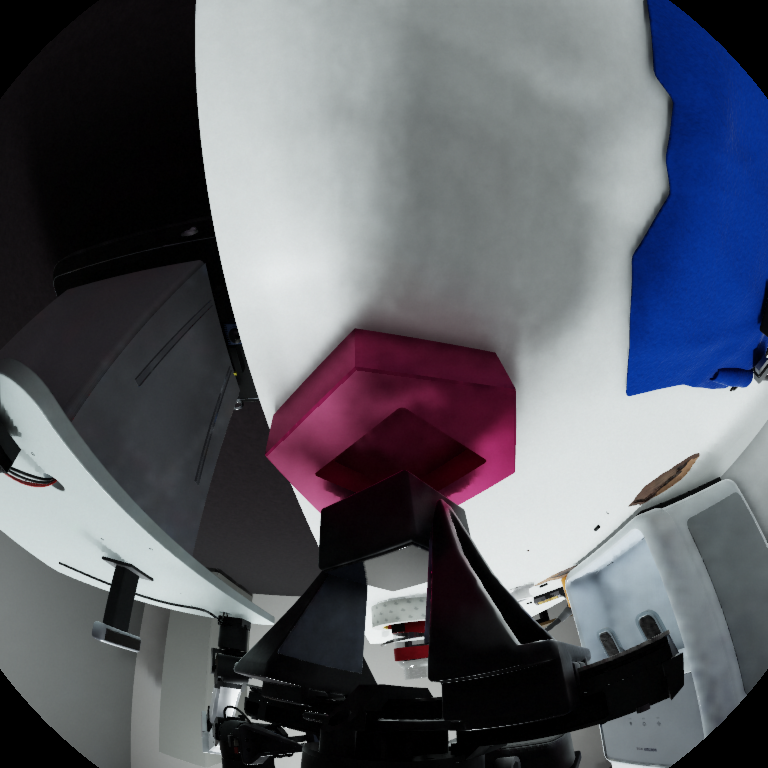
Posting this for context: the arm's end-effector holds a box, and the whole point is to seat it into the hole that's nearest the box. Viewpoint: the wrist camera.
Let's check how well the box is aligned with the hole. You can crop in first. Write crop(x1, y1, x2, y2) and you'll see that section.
crop(290, 330, 570, 610)
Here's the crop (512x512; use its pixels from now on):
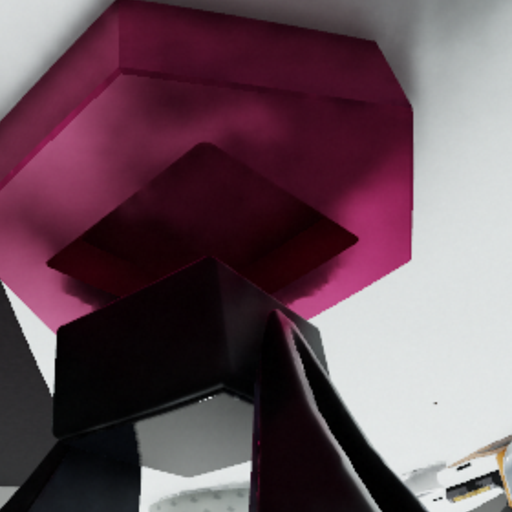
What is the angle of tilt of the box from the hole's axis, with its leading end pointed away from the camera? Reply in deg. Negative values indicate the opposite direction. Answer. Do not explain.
+1
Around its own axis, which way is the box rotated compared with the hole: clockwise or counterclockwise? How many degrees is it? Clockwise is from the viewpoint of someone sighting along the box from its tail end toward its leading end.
clockwise, 8°
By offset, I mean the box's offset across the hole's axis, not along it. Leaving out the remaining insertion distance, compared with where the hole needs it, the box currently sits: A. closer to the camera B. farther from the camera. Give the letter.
B
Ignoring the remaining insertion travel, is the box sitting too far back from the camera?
Yes.
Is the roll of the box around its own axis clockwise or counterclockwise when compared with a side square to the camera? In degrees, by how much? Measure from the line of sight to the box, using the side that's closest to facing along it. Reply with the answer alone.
counterclockwise, 35°
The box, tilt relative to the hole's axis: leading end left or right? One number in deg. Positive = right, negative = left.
+1
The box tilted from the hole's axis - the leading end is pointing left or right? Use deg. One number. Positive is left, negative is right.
-1
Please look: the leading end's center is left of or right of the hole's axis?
left
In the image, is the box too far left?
Yes
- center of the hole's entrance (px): [206, 255]
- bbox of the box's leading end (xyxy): [54, 249, 320, 383]
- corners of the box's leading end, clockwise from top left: [54, 325], [210, 249], [320, 326], [179, 383]
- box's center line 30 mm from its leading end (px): [202, 440]
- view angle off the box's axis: 61°
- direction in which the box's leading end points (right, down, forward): [-0.06, -0.63, 0.77]
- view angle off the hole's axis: 56°
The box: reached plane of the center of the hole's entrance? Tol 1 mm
no
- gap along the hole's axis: 8.1 mm
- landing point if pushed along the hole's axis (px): [189, 302]
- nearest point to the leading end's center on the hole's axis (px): [210, 284]
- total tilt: 1°
